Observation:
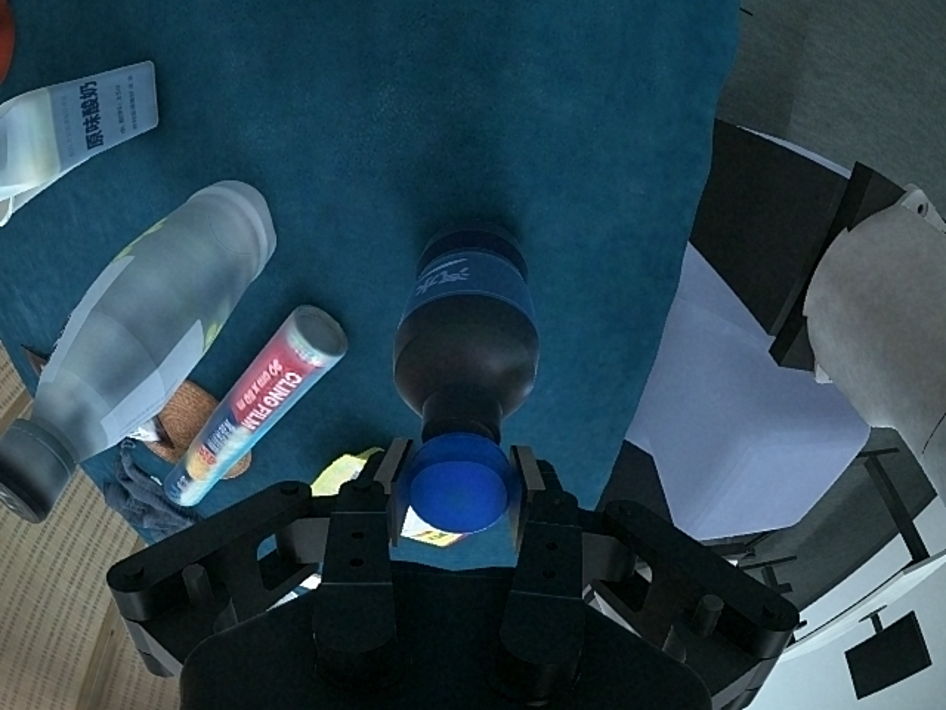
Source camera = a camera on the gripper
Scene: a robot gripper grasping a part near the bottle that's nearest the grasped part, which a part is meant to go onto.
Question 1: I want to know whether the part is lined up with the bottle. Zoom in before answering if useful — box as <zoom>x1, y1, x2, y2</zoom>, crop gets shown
<zoom>400, 380, 560, 540</zoom>
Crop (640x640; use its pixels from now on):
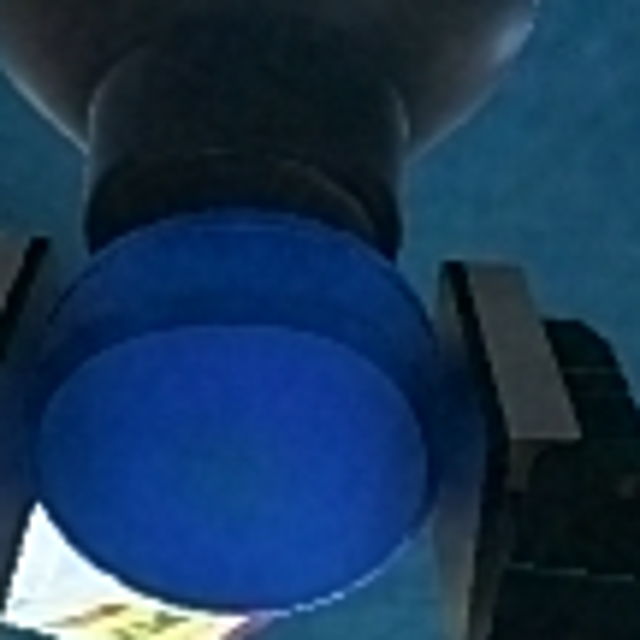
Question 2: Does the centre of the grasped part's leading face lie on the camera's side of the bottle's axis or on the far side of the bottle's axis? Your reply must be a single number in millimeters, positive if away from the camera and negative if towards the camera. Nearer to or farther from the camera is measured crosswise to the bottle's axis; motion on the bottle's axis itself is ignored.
7
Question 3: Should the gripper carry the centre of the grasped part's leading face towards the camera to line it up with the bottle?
Yes
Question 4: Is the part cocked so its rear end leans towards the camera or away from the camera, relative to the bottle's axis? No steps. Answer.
Towards
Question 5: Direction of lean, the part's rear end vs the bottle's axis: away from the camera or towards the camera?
Towards
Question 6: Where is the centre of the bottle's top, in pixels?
[242, 253]
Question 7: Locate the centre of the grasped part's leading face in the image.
[239, 373]
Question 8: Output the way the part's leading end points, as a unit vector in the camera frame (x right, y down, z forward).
[0.00, -0.29, 0.96]
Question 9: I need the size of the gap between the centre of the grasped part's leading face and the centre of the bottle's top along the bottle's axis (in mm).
8 mm
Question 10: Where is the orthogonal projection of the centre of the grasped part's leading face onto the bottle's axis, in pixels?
[239, 325]
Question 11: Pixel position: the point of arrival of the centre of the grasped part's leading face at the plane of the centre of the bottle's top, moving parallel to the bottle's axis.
[242, 303]
